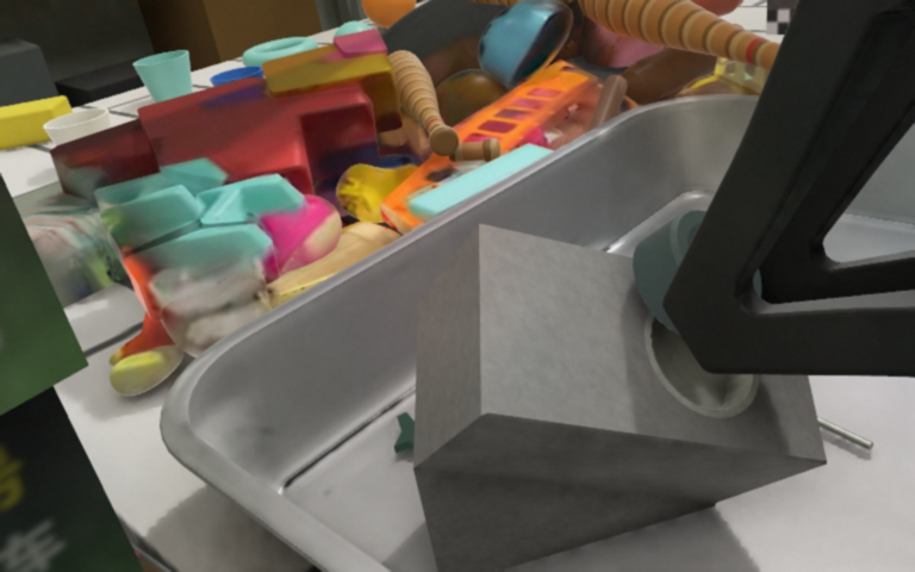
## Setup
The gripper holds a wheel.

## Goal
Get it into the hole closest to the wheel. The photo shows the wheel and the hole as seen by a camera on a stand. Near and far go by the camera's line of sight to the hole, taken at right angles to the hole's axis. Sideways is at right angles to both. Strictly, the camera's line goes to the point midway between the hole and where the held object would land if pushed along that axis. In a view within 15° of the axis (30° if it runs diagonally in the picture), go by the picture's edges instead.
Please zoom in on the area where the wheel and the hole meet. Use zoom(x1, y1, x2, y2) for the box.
zoom(430, 120, 800, 490)
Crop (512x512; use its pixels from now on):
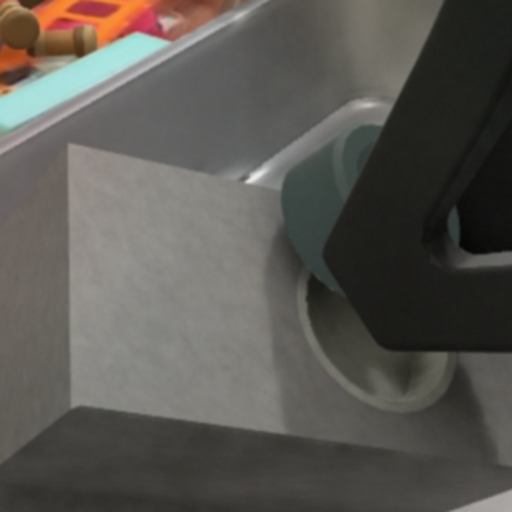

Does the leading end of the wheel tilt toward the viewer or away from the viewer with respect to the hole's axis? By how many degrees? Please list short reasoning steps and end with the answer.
If it were straight, the wheel would be seen about 46° from end-on
It's seen about 54° from end-on
Its tail end leans 54 - 46 = 8° away from the viewer, so its leading end points toward the viewer
=> Toward, 8°
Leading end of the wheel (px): (339, 231)
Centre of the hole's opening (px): (378, 321)
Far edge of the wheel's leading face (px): (378, 207)
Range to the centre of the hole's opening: 15.2 cm
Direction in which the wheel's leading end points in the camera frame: [-0.50, 0.44, 0.74]
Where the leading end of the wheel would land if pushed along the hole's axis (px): (327, 241)
